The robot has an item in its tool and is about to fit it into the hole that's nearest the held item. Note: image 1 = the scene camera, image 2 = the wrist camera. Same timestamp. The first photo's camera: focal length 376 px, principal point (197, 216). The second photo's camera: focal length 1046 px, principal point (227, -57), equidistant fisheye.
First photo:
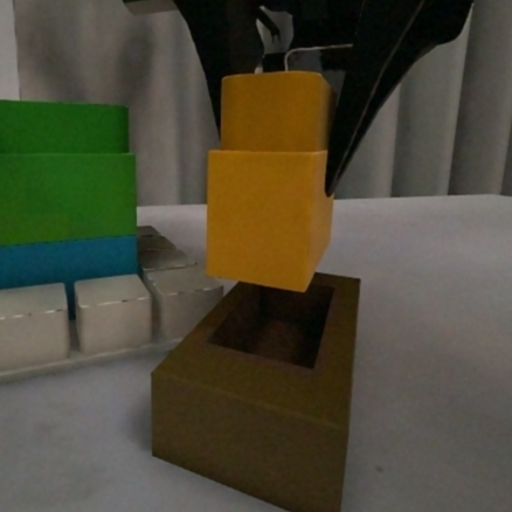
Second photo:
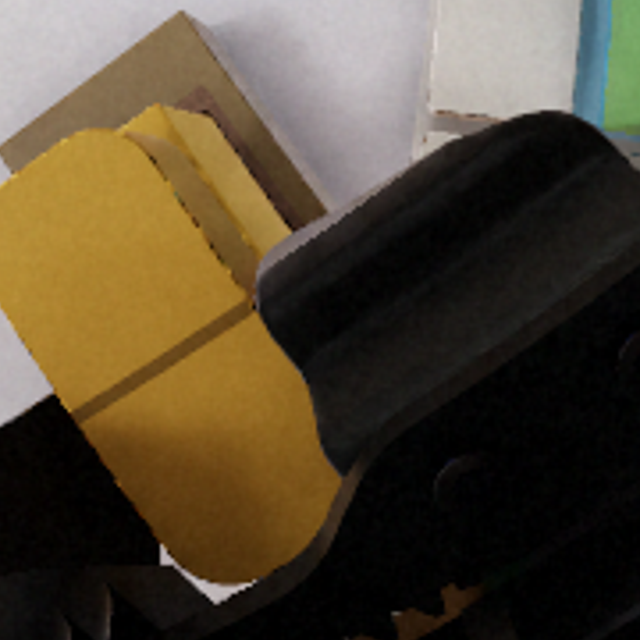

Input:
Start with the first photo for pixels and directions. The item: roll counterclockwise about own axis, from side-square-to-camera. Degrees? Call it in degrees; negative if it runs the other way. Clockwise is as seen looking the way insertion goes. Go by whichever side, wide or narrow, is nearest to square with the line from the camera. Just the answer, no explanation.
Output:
-12

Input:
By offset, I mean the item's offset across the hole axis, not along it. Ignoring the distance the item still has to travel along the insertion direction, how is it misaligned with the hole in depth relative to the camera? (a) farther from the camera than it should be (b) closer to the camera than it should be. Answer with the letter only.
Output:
a

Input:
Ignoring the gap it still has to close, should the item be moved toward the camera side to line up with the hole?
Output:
Yes
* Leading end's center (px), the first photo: (277, 255)
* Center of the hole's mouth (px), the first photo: (280, 310)
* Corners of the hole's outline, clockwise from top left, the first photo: (260, 275), (334, 287), (313, 369), (205, 342)
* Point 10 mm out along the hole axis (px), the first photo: (282, 284)
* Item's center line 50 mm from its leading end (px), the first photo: (285, 110)
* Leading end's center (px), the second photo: (240, 305)
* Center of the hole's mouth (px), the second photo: (236, 286)
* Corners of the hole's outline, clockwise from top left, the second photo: (81, 199), (206, 107), (399, 371), (265, 460)
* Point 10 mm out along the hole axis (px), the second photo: (226, 292)
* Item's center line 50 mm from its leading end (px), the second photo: (172, 355)
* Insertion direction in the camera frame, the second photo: [0.18, 0.20, 0.96]
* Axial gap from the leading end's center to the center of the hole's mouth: 19.3 mm
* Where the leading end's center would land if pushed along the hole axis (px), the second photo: (257, 291)
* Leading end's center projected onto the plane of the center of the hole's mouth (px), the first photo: (274, 305)
